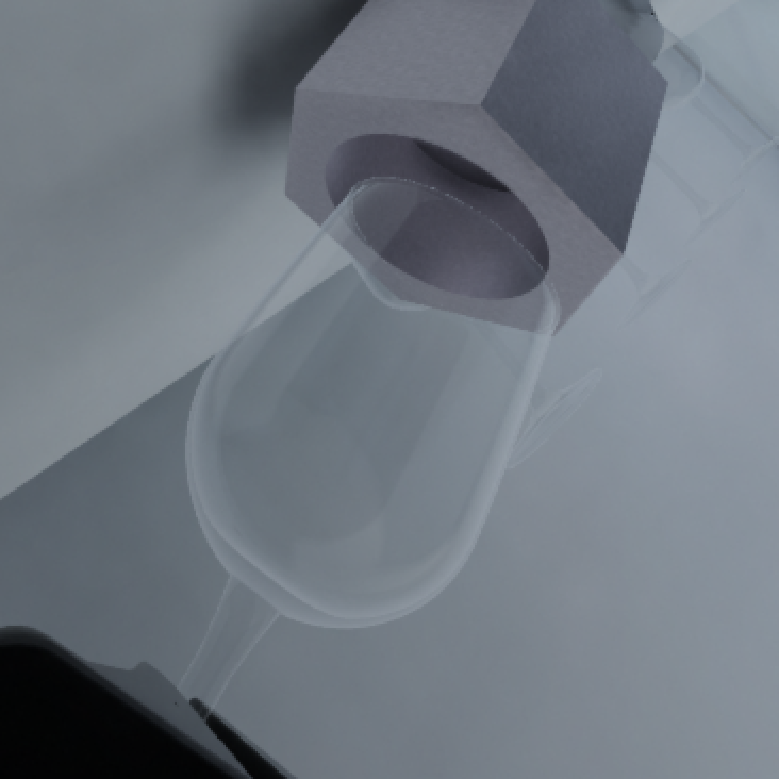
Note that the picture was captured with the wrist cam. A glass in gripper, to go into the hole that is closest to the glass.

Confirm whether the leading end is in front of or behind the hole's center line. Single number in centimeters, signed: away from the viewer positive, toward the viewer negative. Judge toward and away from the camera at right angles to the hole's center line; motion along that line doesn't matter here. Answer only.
-0.56
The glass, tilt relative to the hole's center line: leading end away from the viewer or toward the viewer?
toward
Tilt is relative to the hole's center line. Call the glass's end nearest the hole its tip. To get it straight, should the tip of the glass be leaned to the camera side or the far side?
Lean it 5° to the far side.
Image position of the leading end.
(449, 258)
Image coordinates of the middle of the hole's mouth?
(431, 222)
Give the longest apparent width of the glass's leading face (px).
244
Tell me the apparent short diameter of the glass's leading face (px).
102
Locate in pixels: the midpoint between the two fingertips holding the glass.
(160, 713)
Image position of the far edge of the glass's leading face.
(428, 298)
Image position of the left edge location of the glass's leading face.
(350, 194)
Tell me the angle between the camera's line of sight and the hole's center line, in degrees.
60
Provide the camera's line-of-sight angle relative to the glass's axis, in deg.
66
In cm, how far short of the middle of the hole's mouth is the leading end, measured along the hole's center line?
0.92 cm
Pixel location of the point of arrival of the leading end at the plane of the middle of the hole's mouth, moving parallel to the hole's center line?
(464, 226)
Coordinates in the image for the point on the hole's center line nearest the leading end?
(415, 253)
